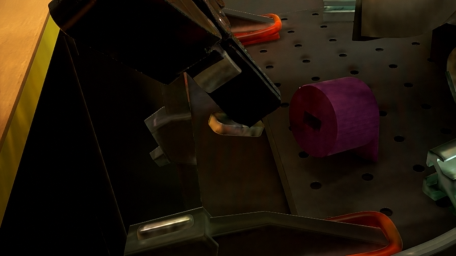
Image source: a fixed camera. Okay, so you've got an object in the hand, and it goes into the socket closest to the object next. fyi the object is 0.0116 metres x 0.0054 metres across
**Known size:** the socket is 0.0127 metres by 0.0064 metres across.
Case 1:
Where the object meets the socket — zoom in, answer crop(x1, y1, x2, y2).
crop(180, 40, 350, 210)
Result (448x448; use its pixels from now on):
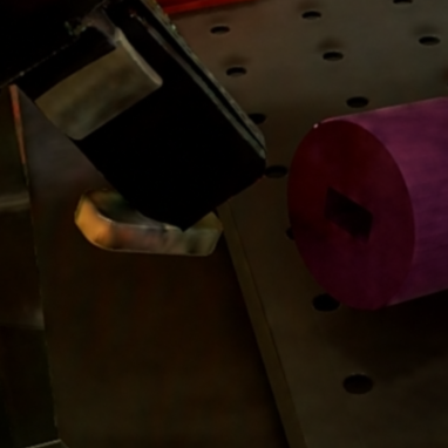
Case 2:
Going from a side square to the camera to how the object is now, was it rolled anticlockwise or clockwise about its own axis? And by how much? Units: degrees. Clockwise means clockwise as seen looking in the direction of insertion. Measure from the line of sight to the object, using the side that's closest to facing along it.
31 deg clockwise
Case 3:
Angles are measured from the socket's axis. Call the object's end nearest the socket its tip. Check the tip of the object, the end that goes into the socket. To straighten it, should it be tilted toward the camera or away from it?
Toward the camera
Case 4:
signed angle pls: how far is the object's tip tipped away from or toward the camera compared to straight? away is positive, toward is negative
+4°
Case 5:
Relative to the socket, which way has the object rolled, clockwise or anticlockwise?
Clockwise
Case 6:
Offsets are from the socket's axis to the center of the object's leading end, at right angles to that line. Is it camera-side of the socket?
No.
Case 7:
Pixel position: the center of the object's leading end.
[209, 226]
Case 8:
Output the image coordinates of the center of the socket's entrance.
[347, 215]
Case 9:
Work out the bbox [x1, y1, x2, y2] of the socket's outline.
[322, 185, 373, 245]
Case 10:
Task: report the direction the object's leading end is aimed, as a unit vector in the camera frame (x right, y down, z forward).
[0.83, 0.06, 0.55]
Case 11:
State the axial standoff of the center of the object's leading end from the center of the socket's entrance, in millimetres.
27.2
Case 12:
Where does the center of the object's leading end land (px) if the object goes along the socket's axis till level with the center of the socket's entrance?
[329, 199]
